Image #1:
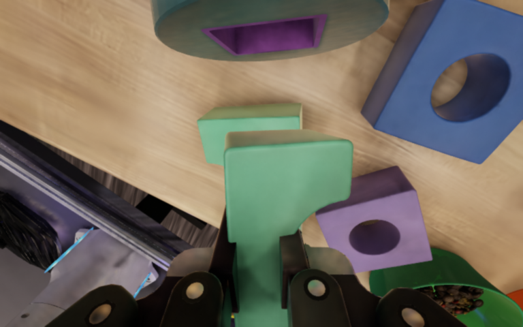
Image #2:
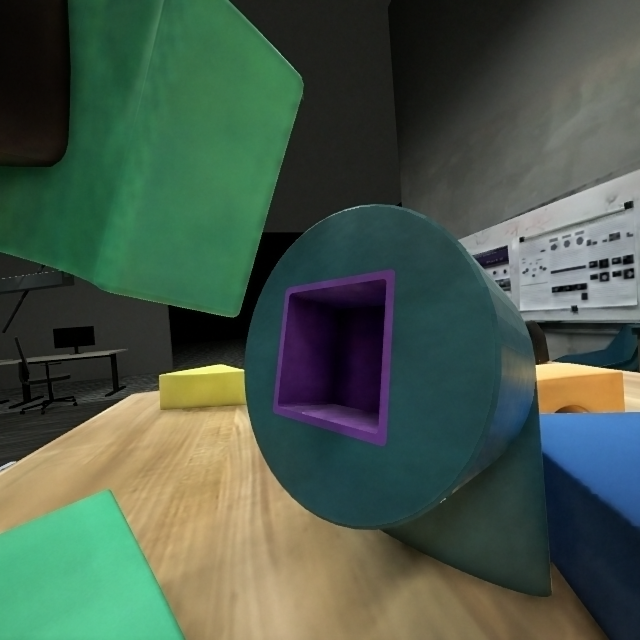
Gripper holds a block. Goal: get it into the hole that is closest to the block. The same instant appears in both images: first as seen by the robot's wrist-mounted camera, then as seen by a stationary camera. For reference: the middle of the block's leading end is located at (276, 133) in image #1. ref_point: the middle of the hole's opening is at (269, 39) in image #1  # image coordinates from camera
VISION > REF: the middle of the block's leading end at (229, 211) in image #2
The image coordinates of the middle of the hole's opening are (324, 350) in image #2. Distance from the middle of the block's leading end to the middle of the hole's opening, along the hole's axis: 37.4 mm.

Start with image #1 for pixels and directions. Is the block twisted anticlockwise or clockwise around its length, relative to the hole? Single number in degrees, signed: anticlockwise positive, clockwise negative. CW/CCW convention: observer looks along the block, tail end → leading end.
-17
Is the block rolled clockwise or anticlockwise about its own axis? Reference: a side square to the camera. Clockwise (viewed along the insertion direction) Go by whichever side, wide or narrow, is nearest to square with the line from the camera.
clockwise
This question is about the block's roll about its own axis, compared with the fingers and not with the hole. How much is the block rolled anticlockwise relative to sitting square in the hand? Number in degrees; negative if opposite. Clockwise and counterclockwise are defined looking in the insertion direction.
-9
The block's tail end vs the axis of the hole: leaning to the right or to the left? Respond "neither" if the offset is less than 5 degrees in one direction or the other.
neither
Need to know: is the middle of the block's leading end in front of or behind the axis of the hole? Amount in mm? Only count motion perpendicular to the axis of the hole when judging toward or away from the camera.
in front, 25.7 mm
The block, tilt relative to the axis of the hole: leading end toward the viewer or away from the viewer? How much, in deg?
0 degrees
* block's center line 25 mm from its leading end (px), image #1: (278, 199)
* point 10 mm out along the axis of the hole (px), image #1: (270, 64)
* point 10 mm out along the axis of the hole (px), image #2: (300, 346)
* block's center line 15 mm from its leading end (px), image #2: (147, 171)
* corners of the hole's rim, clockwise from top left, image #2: (289, 293), (386, 277), (377, 435), (277, 406)
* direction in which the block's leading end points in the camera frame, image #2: [0.70, 0.18, 0.69]
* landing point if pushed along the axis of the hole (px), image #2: (342, 266)
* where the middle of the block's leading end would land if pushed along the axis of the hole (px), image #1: (272, 16)
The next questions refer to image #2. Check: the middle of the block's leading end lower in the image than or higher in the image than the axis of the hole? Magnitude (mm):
higher, 25.5 mm
